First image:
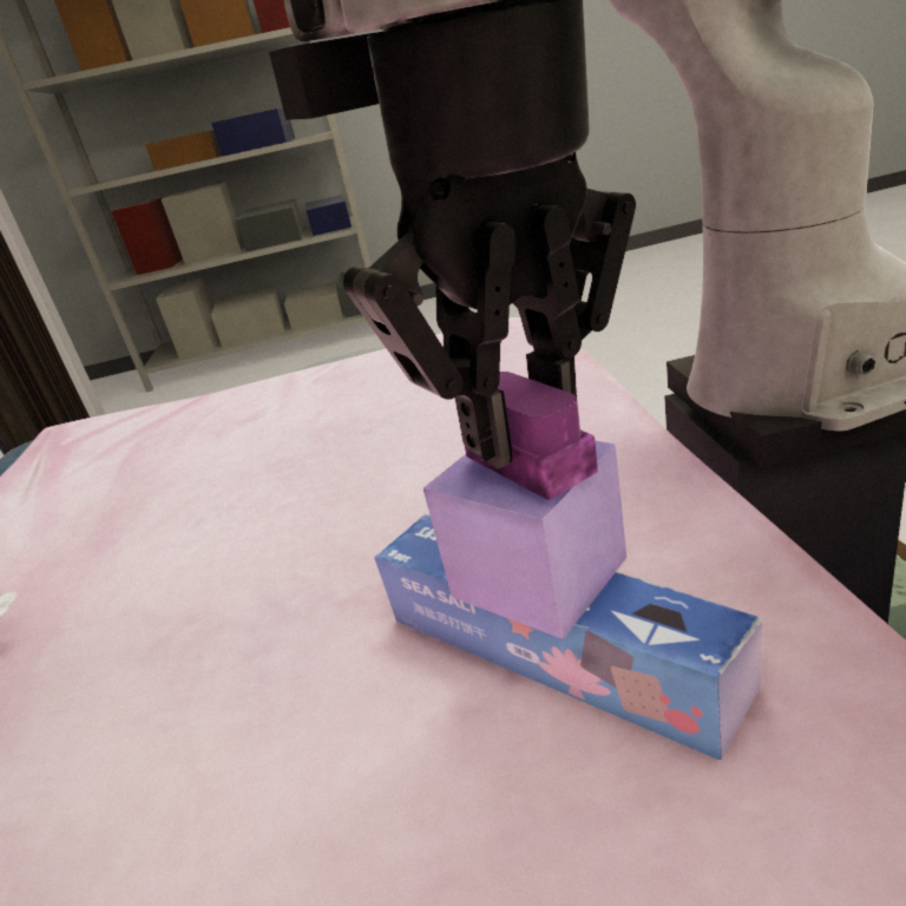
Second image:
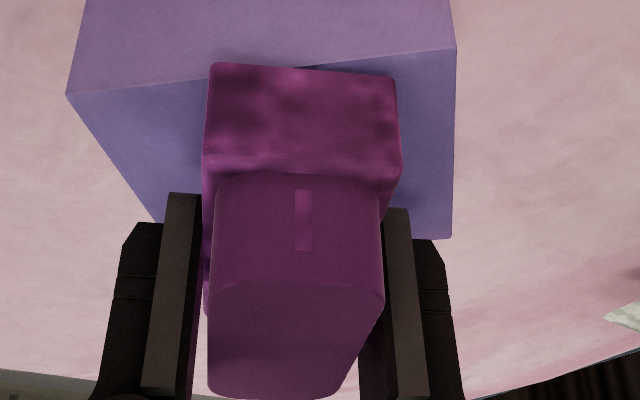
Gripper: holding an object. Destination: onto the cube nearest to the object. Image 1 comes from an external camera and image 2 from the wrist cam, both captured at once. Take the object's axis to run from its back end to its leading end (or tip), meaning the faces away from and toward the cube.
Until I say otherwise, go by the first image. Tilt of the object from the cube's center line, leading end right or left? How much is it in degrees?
left, 1°
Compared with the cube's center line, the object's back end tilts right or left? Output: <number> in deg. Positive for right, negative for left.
1
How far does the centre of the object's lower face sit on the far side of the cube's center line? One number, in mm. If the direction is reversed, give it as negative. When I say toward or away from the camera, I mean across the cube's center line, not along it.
-4.8
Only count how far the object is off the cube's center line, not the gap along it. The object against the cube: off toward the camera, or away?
toward the camera
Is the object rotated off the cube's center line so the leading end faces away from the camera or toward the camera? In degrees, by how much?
away, 1°
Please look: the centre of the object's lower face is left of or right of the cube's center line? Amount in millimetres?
right, 4.4 mm
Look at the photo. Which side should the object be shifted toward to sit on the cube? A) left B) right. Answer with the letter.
A
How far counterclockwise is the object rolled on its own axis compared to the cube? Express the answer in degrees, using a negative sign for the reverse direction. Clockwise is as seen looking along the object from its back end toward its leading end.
-17
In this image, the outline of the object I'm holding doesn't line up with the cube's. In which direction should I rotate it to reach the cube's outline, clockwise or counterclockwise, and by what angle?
Counterclockwise, 17°.
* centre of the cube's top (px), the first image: (519, 464)
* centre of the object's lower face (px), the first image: (528, 463)
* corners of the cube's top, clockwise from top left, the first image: (420, 487), (501, 423), (618, 442), (542, 518)
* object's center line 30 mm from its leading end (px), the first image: (520, 407)
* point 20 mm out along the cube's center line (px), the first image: (513, 428)
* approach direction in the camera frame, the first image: [0.19, 0.87, 0.46]
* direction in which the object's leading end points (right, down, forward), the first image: [0.18, 0.86, 0.48]
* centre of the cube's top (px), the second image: (287, 180)
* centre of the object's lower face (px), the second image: (286, 175)
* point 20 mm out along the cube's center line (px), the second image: (285, 266)
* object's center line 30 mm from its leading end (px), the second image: (284, 314)
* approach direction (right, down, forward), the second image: [-0.01, -0.86, 0.51]
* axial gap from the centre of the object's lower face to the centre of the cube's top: 2.8 mm
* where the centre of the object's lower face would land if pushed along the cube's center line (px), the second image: (286, 163)
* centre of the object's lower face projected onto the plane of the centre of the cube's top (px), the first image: (529, 468)
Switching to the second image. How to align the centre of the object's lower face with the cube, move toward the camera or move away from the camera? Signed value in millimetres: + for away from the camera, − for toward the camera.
6.5
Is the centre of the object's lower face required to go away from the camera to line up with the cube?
yes
